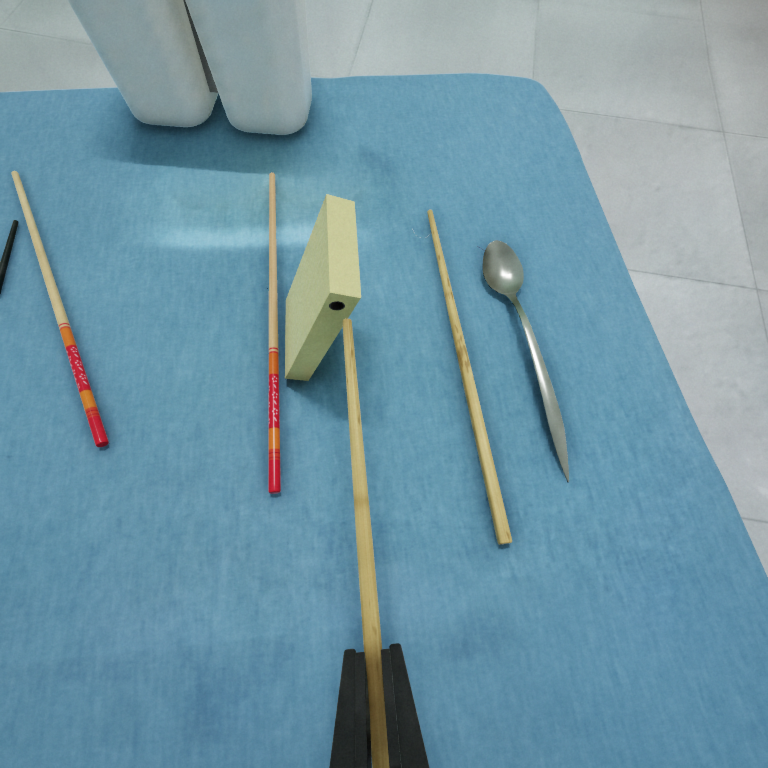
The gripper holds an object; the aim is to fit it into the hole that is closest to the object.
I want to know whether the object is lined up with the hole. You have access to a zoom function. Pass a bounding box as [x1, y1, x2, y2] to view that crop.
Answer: [310, 270, 410, 370]
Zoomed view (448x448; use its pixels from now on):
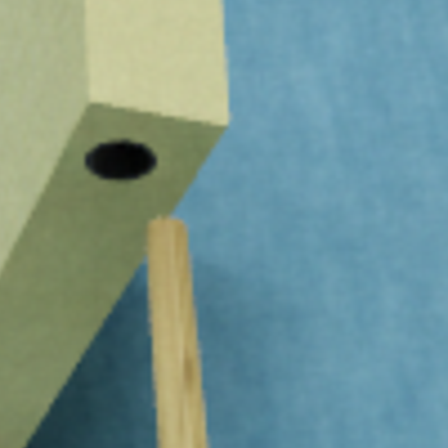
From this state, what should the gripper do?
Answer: Swing the object's back end 10° toward the viewer, pivoting on its leading end. Shift the object 4.0 mm to the left. Then slide it straight in.
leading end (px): (165, 222)
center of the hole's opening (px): (121, 161)
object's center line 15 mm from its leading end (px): (177, 371)
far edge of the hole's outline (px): (122, 178)
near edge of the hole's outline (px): (120, 143)
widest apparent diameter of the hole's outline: 61 px
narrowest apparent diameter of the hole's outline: 34 px
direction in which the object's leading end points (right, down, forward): [-0.09, -0.97, 0.23]
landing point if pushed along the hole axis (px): (162, 159)
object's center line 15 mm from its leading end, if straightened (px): (172, 361)
